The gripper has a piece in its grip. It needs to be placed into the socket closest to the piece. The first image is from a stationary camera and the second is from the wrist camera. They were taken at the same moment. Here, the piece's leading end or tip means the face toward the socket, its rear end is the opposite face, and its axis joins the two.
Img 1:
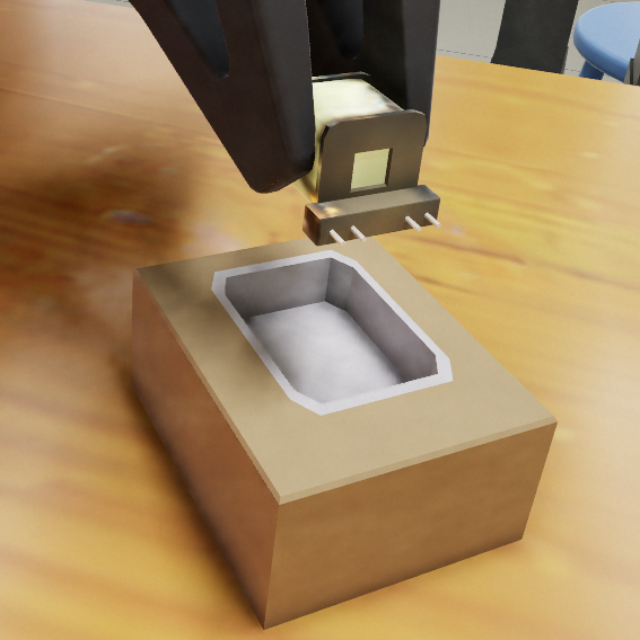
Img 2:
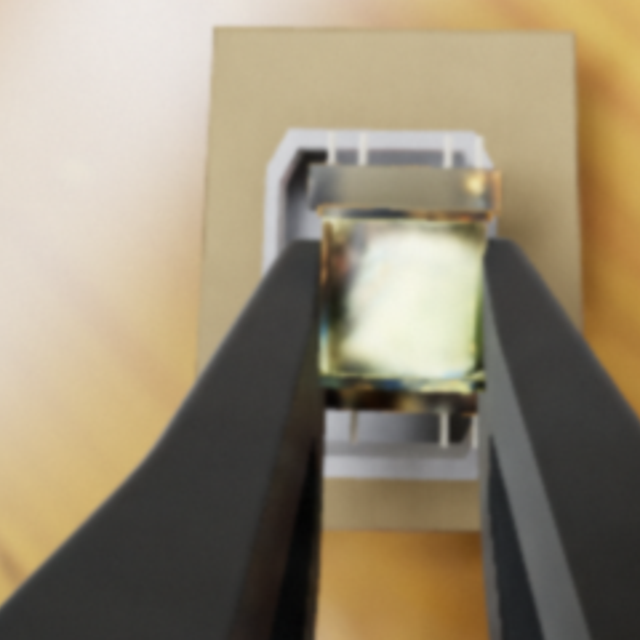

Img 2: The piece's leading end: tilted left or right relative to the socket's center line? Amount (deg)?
0°

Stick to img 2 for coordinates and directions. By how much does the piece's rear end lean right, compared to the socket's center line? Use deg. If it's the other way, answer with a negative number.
0

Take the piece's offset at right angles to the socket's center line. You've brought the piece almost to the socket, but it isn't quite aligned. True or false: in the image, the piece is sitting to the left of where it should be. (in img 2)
False

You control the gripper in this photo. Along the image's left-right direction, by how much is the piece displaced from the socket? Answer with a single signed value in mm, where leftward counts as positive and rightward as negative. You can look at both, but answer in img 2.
-2.6 mm

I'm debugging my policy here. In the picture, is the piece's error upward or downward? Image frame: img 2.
Upward

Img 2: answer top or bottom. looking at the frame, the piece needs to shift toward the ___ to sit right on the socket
bottom

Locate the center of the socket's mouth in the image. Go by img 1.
(326, 323)

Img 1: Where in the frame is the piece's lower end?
(339, 198)

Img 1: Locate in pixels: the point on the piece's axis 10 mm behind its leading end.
(347, 127)

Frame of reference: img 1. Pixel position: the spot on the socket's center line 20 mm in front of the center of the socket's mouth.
(343, 202)

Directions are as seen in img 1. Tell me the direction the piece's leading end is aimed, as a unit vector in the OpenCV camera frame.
[-0.07, 0.86, 0.51]

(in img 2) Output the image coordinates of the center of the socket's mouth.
(379, 298)

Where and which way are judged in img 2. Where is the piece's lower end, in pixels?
(402, 282)

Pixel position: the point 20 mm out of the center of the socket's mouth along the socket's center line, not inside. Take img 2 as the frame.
(373, 315)

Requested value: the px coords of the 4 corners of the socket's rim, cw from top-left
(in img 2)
(280, 147), (483, 150), (485, 459), (268, 455)

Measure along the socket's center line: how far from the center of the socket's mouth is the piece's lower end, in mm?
22.7 mm

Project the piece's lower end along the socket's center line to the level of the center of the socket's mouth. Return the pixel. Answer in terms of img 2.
(403, 269)

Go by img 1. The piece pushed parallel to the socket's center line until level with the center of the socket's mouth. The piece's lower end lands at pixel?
(320, 338)

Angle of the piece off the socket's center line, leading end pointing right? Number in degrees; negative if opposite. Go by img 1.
1
